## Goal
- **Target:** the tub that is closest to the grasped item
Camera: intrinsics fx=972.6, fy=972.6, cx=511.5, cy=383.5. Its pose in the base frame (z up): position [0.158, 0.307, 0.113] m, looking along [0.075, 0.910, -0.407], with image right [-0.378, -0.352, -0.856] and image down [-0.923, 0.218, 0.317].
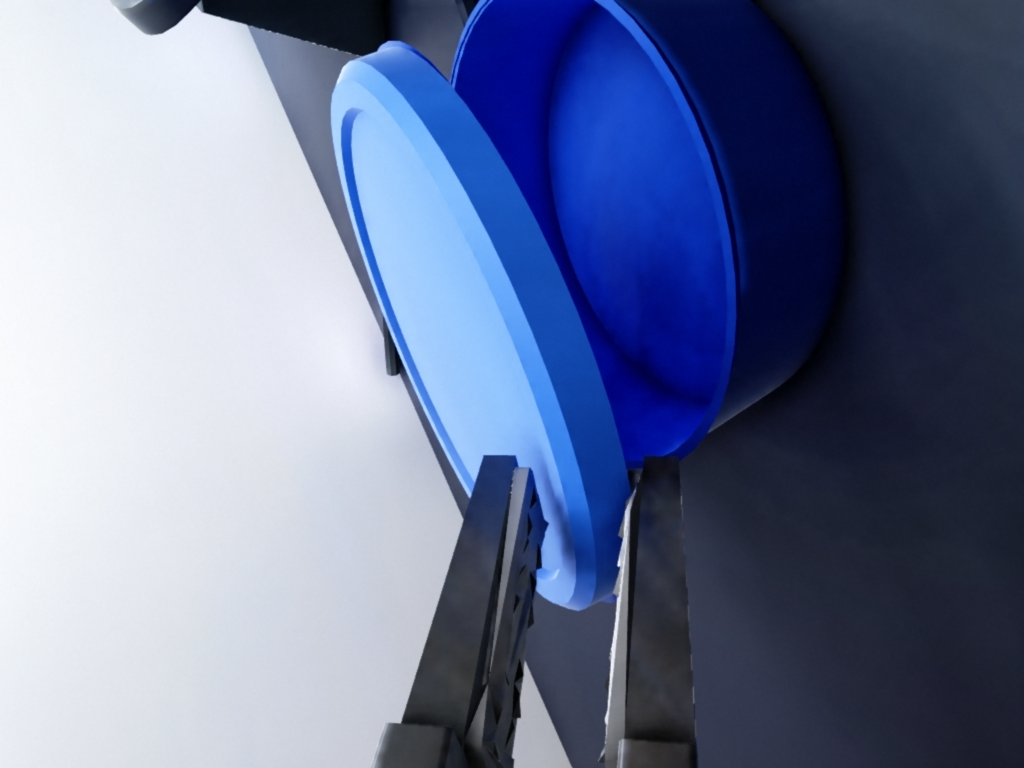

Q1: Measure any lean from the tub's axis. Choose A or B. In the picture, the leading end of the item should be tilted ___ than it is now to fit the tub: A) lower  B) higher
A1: A
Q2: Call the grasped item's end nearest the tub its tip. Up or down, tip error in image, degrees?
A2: Up 4°
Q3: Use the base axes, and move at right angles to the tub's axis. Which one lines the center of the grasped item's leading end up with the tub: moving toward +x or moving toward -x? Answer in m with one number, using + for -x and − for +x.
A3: -0.014
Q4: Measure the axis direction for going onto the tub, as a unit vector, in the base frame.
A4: [0.00, 0.00, -1.00]
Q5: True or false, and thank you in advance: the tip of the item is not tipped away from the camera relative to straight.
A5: True
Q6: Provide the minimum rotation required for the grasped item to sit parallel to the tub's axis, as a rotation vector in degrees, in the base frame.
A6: [11, 2, 0]
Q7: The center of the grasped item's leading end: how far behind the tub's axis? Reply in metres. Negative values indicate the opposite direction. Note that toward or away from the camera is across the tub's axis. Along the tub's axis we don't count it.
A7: -0.006
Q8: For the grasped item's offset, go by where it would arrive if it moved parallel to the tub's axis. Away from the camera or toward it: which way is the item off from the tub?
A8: toward
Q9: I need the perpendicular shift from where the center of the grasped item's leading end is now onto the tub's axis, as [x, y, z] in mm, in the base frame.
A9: [13.6, 3.4, 0.0]
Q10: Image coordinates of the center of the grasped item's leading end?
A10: (488, 333)
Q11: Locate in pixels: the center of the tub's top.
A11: (564, 231)
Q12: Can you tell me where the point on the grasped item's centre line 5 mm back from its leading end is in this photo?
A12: (461, 344)
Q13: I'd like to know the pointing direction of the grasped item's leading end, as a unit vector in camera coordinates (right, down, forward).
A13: [0.89, -0.38, 0.23]
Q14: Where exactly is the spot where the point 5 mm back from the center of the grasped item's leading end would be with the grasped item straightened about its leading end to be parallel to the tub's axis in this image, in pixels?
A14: (461, 342)
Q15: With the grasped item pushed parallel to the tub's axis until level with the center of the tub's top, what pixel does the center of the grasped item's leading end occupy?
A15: (601, 294)
